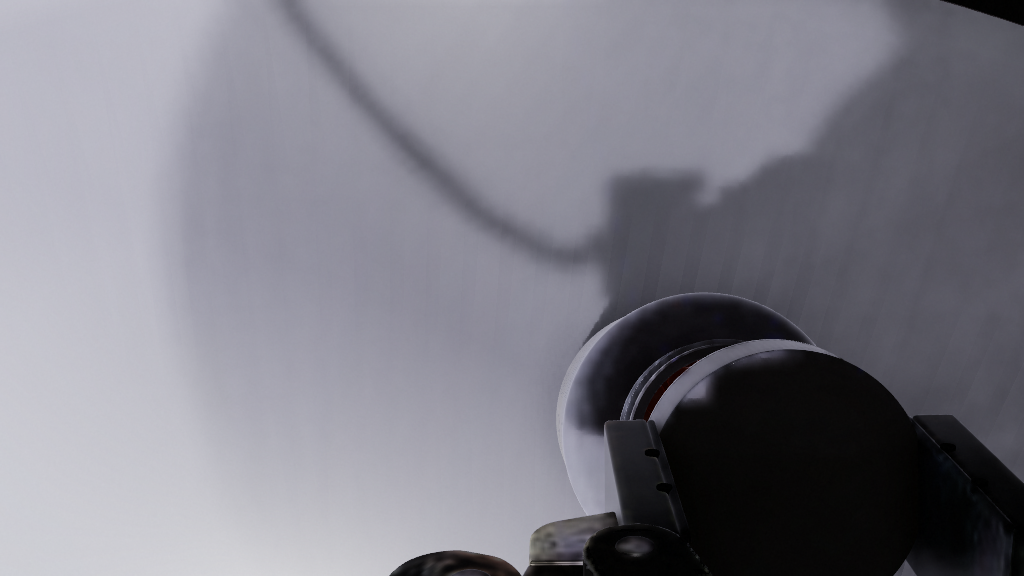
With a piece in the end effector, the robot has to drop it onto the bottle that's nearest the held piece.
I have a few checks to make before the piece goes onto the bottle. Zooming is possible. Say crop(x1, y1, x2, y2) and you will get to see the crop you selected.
crop(520, 156, 940, 576)
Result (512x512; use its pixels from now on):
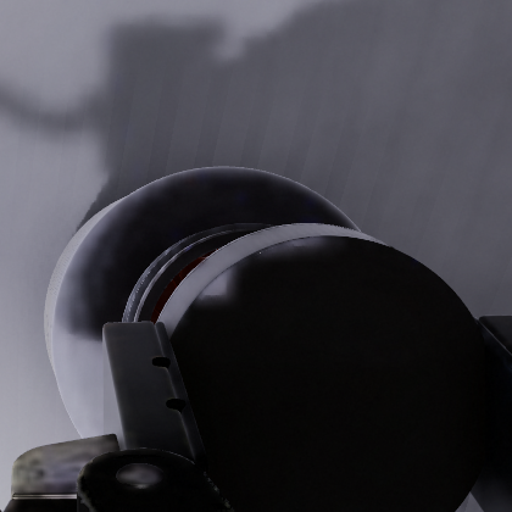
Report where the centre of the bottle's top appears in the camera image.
(255, 352)
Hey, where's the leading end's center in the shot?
(304, 384)
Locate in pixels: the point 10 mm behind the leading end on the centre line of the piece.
(324, 403)
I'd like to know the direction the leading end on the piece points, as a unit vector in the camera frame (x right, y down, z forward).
[0.00, -0.06, 1.00]
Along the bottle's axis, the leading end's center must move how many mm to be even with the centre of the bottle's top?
Hard to tell from nearly end-on: about 13 to 34 mm. A look from the side would help.
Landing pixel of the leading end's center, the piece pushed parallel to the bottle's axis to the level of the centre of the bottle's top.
(266, 366)
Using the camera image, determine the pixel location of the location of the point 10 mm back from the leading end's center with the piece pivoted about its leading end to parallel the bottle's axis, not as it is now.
(323, 392)
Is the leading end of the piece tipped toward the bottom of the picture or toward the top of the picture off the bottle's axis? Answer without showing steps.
Up
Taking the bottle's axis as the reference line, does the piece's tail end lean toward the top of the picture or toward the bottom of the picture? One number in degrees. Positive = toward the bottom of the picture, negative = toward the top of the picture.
7
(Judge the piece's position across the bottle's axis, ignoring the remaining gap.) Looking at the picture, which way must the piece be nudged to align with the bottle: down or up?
Up
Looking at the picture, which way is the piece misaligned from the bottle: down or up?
Down
